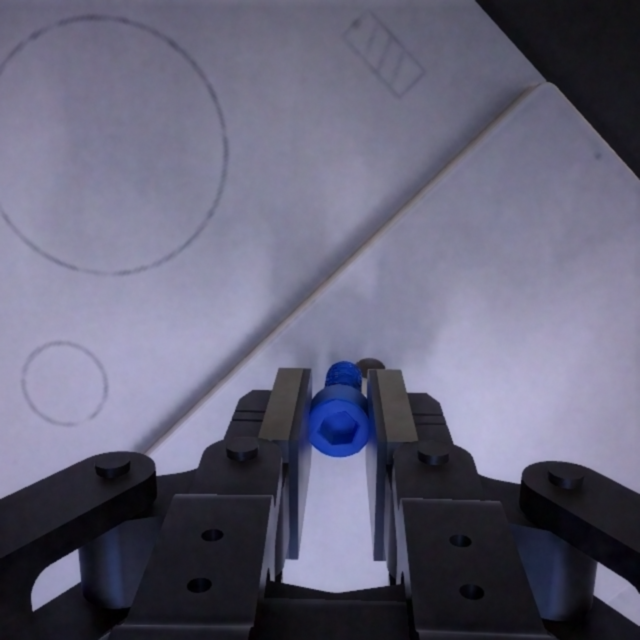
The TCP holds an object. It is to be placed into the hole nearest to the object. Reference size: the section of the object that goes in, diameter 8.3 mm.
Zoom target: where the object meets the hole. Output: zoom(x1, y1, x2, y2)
zoom(250, 310, 420, 480)
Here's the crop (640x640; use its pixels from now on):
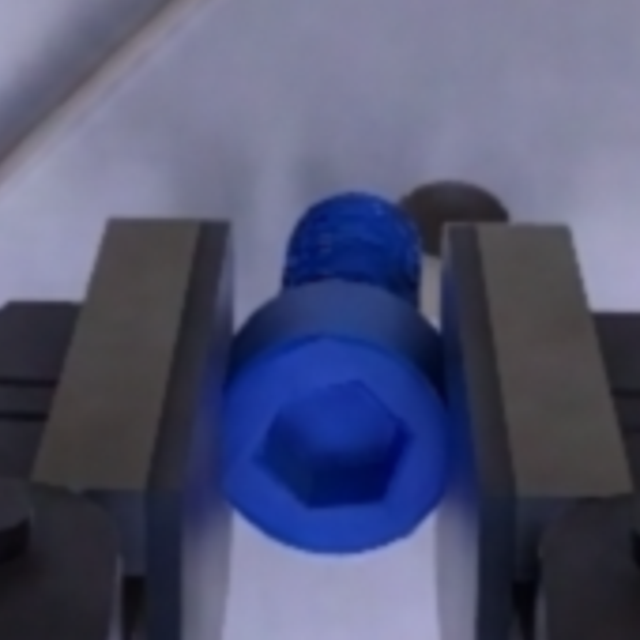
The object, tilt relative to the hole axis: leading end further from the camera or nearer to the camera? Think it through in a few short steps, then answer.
If it were straight, the object would be seen about 16° from end-on
It's seen about 22° from end-on
Its back end leans 22 - 16 = 6° further from the camera, so its leading end points nearer to the camera
So: Nearer
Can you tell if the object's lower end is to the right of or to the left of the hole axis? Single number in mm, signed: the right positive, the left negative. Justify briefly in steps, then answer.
Leading end at [354, 252], hole at [449, 251]
Gap along the axis ≈ 4.6 mm
Pushed straight in, it lands at [357, 233]
Its miss has a component of 92.6 px to the left
Scale that way ≈ 15.79 px/mm
Offset = 92.6 / 15.79 = 5.9 mm
So: -5.9
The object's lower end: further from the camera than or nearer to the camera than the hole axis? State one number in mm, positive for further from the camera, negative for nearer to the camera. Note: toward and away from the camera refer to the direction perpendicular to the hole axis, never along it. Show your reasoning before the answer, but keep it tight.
Leading end at [354, 252], hole at [449, 251]
Gap along the axis ≈ 4.6 mm
Pushed straight in, it lands at [357, 233]
Its miss has a component of 11.7 px nearer to the camera
Scale that way ≈ 15.24 px/mm
Offset = 11.7 / 15.24 = 0.8 mm
So: -0.8
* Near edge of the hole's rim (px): [453, 182]
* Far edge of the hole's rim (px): [444, 319]
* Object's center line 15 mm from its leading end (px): [342, 349]
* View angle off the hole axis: 16 degrees
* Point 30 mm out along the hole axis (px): [448, 403]
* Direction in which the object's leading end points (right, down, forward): [0.08, -0.29, 0.95]
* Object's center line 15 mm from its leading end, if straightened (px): [345, 324]
